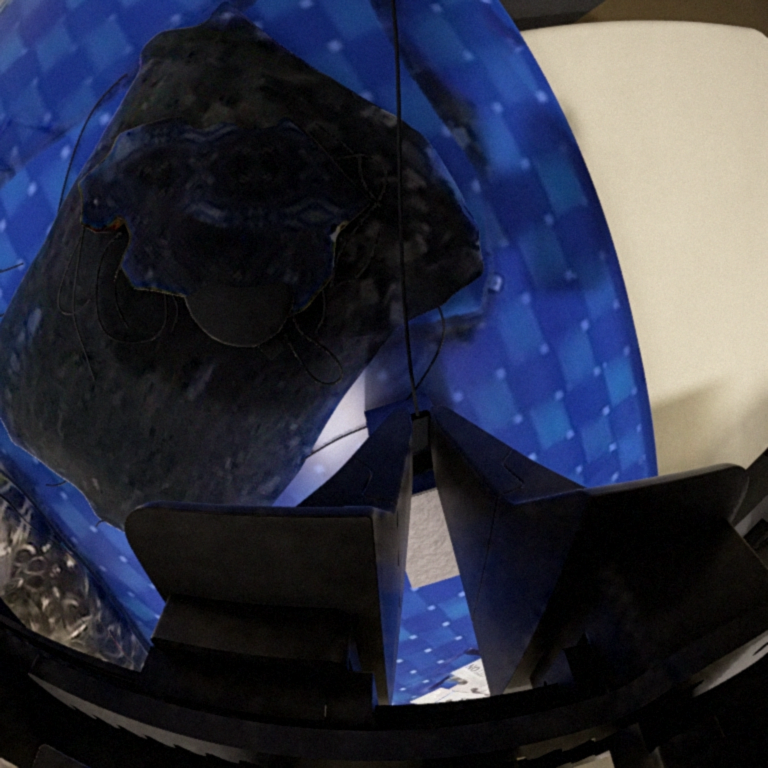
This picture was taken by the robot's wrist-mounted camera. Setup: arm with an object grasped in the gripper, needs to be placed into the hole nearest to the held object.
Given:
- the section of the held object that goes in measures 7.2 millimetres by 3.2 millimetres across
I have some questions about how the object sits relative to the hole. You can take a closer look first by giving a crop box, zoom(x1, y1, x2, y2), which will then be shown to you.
zoom(320, 310, 510, 500)
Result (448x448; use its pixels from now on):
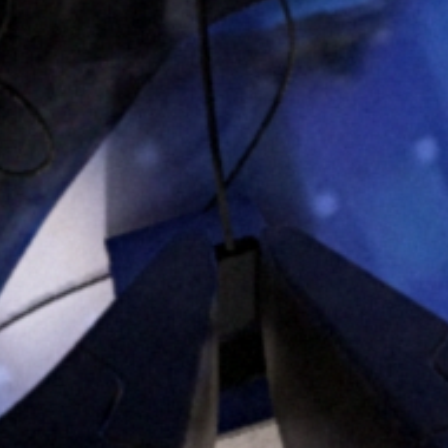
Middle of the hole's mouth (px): (243, 356)
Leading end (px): (236, 324)
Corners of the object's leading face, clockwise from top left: (205, 326), (254, 310), (268, 322), (218, 339)
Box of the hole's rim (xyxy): [191, 324, 300, 387]
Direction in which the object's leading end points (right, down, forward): [0.04, 0.90, 0.43]
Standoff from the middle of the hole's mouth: 5 mm
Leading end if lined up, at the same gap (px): (235, 325)
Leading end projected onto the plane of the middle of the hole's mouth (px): (245, 355)
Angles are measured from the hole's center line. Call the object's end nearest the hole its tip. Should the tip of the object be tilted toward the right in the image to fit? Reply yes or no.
yes
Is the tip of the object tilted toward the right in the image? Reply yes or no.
no
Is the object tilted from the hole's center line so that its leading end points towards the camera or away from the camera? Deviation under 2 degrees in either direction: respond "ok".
Away
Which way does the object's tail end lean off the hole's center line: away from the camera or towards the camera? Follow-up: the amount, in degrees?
Towards, 4 degrees
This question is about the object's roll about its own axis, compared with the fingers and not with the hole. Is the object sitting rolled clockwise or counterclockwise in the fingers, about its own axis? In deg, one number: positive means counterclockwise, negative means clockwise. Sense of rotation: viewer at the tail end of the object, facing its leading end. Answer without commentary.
25
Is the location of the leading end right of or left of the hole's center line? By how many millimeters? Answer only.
0 mm
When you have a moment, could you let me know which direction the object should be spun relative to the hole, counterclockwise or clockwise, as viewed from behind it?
Clockwise
